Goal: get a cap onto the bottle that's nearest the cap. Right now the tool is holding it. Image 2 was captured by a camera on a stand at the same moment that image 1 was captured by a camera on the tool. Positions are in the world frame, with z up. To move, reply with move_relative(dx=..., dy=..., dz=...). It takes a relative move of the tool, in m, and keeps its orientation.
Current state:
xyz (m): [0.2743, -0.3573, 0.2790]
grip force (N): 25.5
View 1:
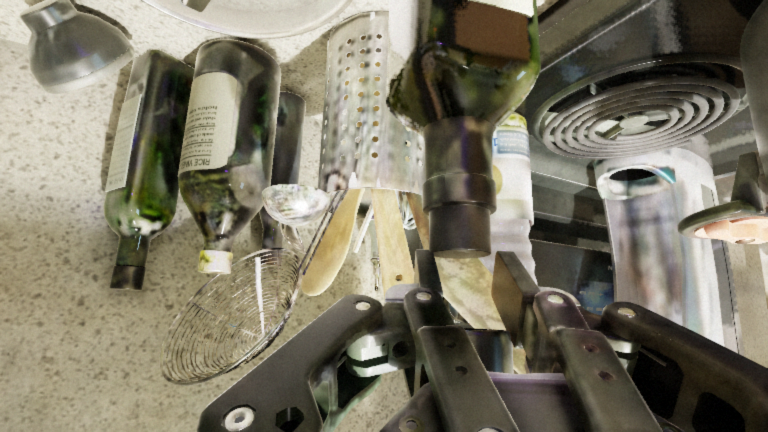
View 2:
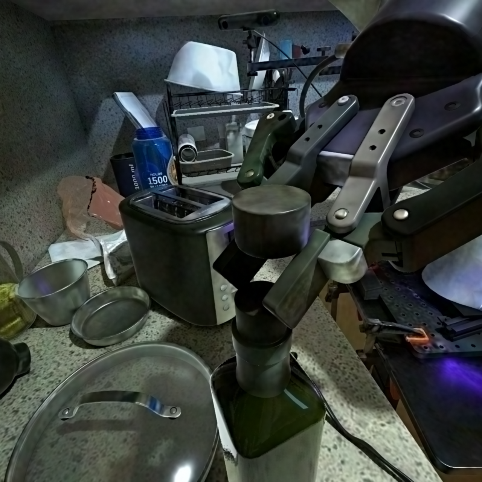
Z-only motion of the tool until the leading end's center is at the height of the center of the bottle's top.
move_relative(dx=0.0000, dy=0.0000, dz=-0.0287)
